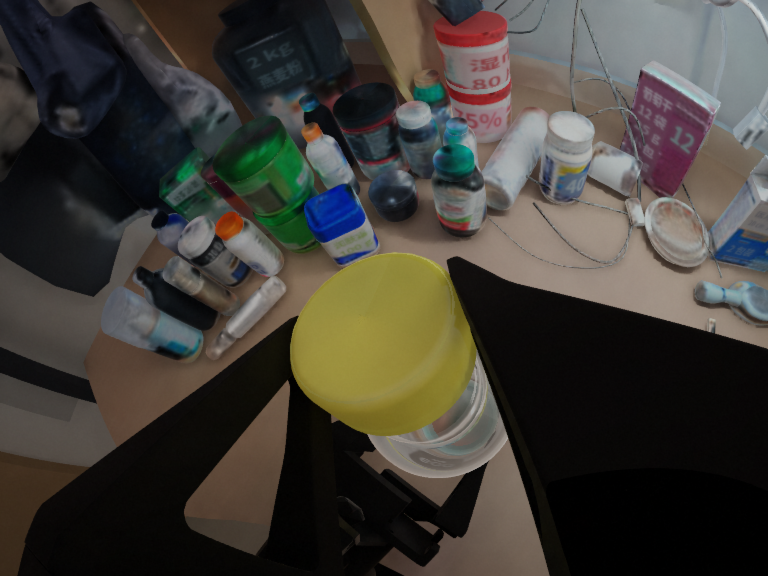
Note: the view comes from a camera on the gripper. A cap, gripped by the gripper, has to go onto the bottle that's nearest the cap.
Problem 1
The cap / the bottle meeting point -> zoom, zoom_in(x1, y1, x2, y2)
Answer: zoom_in(270, 210, 560, 500)
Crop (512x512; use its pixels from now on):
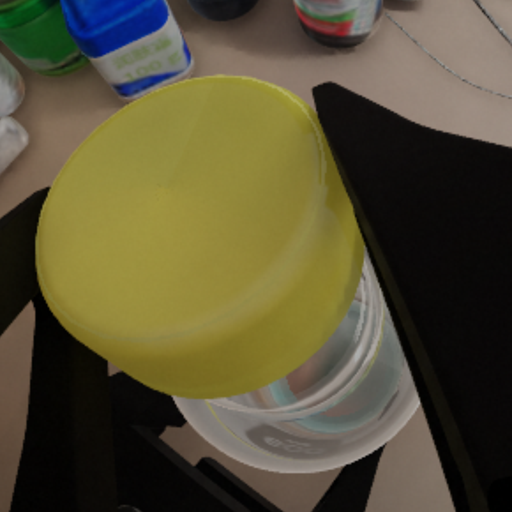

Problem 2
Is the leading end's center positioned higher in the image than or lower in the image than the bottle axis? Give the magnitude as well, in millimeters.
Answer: Higher, 3.4 mm

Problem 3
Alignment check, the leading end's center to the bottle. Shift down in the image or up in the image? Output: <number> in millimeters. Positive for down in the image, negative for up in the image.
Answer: 3.4

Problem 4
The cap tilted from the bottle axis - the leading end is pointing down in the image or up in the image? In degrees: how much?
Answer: Down, 17 degrees

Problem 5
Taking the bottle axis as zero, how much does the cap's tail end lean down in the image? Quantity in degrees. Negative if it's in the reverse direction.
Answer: -17

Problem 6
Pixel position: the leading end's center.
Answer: [221, 261]

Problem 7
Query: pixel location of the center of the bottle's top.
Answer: [255, 297]

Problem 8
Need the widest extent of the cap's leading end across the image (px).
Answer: 287 px

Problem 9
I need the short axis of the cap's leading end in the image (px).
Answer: 231 px

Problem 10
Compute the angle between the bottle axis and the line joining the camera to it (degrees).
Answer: 15 degrees

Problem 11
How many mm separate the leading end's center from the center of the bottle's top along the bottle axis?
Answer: Can't tell exactly when looking along the axis: roughly 7 to 18 mm. A look from the side would settle it.

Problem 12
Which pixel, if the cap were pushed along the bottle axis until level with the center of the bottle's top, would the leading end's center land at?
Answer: [240, 277]
